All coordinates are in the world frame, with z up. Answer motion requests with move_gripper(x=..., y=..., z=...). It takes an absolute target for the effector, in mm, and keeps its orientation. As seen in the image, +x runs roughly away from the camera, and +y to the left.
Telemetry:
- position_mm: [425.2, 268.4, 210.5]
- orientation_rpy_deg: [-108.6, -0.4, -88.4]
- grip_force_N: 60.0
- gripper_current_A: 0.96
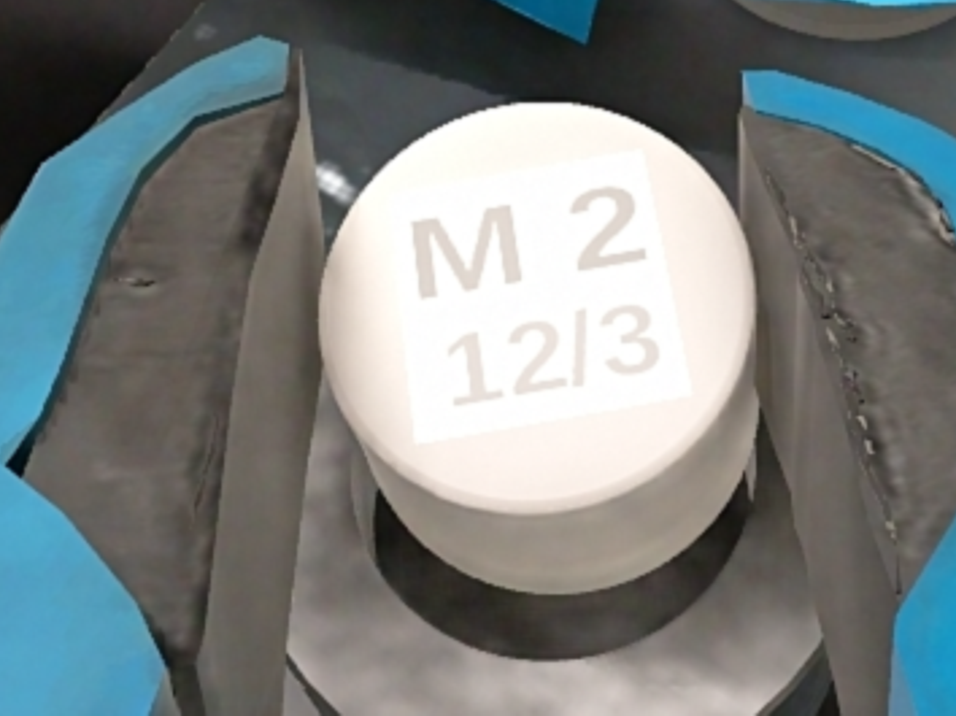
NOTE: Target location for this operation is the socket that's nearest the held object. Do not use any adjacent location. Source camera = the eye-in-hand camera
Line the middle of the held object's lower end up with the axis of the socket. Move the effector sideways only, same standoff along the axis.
move_gripper(x=422.4, y=269.9, z=210.5)
